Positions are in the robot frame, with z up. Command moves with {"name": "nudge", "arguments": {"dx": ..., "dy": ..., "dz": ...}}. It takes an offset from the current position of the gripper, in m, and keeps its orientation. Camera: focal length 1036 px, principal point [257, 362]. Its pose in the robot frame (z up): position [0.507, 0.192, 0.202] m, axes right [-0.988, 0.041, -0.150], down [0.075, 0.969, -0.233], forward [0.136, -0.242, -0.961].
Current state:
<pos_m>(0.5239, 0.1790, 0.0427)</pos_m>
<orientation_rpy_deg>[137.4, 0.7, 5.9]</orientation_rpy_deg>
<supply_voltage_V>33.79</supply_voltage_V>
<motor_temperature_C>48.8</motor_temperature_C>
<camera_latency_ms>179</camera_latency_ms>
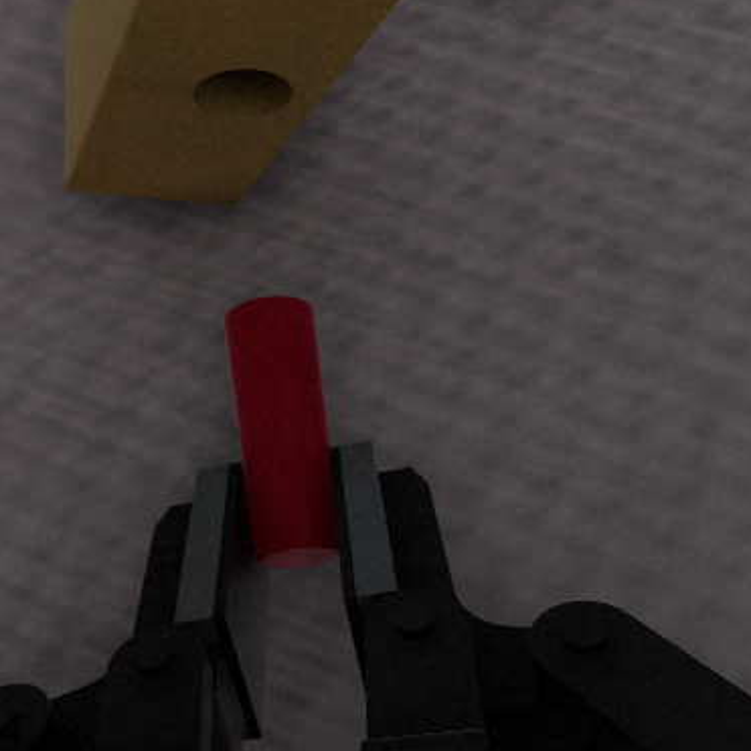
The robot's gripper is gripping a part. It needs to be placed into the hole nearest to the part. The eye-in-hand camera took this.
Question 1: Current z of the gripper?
0.0427
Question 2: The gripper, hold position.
{"name": "nudge", "arguments": {"dx": 0.0000, "dy": 0.0000, "dz": 0.0000}}
